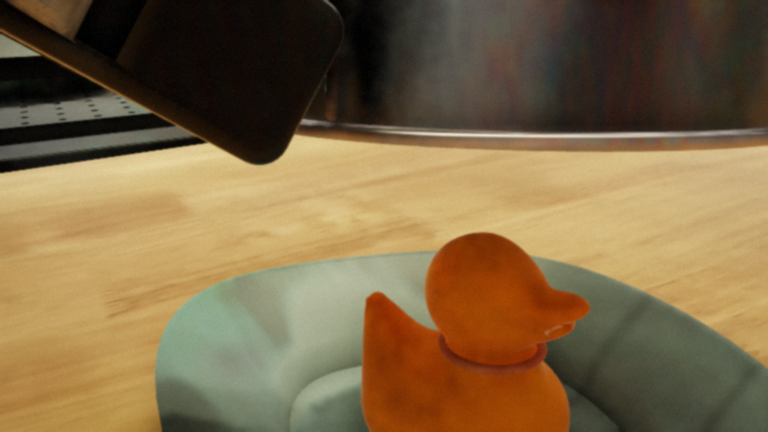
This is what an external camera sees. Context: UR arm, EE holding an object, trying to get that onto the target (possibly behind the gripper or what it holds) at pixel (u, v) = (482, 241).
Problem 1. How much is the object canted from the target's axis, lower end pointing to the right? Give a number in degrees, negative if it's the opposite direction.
0
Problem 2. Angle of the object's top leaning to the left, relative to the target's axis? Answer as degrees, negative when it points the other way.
0
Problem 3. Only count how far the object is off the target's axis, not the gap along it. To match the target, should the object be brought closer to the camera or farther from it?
Closer
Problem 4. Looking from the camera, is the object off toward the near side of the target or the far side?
Far side
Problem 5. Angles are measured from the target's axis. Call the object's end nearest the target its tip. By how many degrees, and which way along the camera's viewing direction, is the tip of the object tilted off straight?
8° toward the camera
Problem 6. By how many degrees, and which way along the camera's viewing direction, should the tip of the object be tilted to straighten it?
8° away from the camera
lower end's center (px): (511, 121)
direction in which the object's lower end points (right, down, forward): [0.00, 0.98, 0.22]
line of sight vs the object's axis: 86 deg
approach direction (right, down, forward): [0.03, 0.94, 0.35]
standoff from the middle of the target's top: 23 mm
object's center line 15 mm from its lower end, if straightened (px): (514, 39)
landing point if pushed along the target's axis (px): (506, 234)
